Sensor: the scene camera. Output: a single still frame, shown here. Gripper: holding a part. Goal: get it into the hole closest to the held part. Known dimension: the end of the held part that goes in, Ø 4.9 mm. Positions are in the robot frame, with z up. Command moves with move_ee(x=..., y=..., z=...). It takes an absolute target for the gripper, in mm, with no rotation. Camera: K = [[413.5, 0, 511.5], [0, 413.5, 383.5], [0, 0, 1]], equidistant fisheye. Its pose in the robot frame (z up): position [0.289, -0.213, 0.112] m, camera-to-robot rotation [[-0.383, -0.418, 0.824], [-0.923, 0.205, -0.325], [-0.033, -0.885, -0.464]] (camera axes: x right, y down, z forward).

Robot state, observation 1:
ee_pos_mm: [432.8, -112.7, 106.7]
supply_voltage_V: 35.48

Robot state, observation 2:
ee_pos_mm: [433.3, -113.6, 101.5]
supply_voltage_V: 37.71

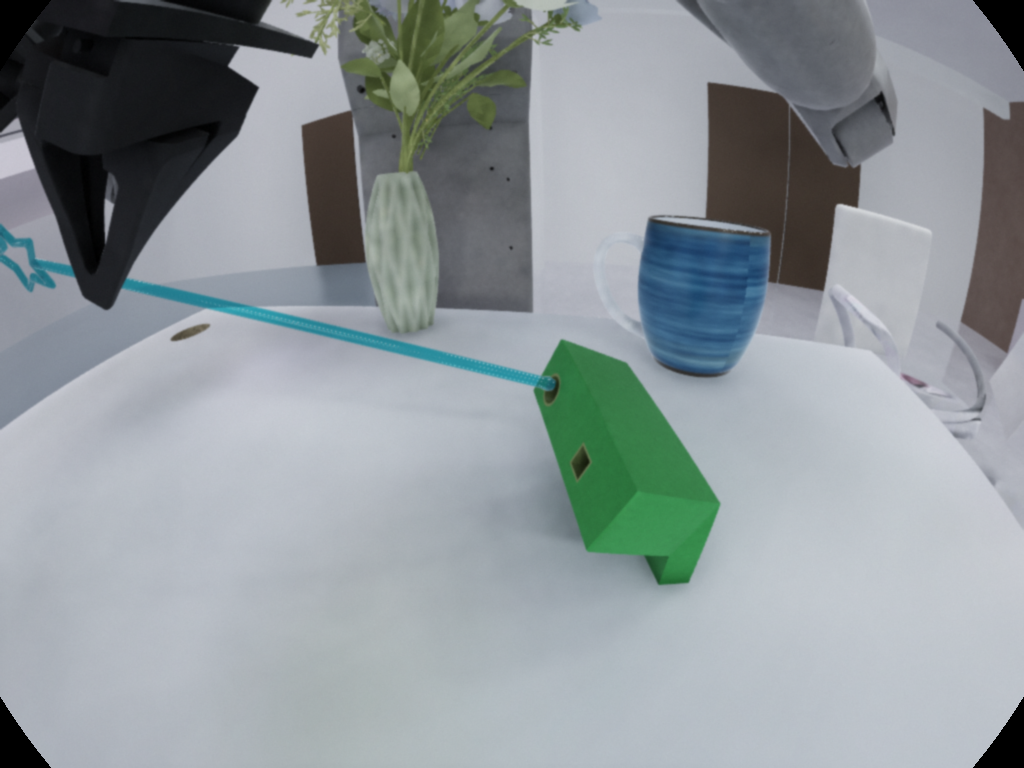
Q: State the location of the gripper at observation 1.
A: [432.8, -112.7, 106.7]
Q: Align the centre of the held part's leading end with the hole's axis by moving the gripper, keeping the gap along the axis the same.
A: move_ee(x=435.4, y=-112.9, z=99.1)
